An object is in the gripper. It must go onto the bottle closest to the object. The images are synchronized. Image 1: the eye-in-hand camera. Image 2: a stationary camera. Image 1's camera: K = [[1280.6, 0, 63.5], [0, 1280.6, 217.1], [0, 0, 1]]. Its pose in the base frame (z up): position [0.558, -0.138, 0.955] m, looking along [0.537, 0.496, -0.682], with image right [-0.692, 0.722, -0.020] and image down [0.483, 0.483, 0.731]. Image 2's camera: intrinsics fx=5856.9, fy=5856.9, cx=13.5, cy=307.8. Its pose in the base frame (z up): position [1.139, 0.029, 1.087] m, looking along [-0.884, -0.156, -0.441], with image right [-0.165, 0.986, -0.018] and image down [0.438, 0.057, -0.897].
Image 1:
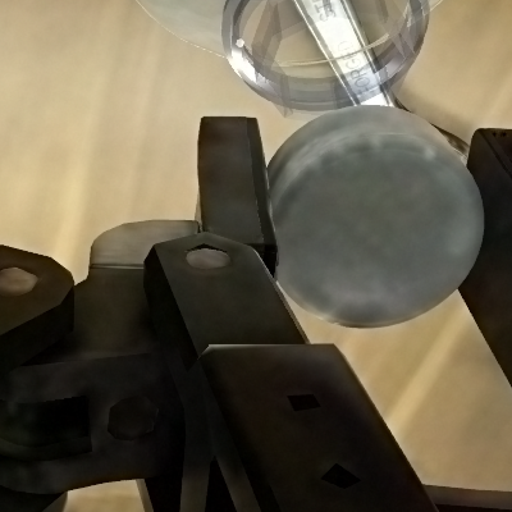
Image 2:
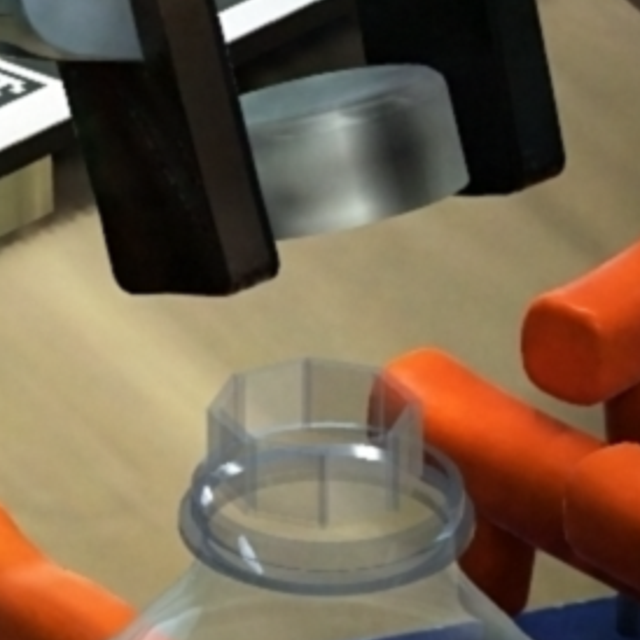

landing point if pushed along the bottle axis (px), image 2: x=336, y=412
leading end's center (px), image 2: x=338, y=206
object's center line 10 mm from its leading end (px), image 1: x=373, y=238
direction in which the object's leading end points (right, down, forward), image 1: [0.04, -0.46, 0.89]
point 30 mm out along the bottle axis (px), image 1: x=364, y=229
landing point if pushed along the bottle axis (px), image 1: x=337, y=83
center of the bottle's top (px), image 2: x=315, y=405
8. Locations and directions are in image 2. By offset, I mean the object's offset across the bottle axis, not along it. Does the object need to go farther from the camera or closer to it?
Farther from the camera, by 1.5 mm.
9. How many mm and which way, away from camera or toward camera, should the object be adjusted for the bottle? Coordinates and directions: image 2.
1.5 mm away from the camera.
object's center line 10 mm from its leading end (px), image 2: x=316, y=108
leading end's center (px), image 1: x=359, y=201
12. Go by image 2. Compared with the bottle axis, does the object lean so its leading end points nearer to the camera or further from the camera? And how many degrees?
15° nearer
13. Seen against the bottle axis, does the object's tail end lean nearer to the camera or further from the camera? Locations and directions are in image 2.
further
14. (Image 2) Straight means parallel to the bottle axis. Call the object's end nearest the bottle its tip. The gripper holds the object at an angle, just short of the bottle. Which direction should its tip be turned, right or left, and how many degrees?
Left, 13 degrees
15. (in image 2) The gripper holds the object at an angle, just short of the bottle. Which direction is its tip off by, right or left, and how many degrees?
Right, 13 degrees
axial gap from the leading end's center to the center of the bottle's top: 22.9 mm
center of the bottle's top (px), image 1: x=334, y=70
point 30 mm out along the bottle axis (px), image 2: x=317, y=134
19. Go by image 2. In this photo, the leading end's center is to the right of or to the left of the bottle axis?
right
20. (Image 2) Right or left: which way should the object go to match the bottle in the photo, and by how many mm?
Left, 2.1 mm
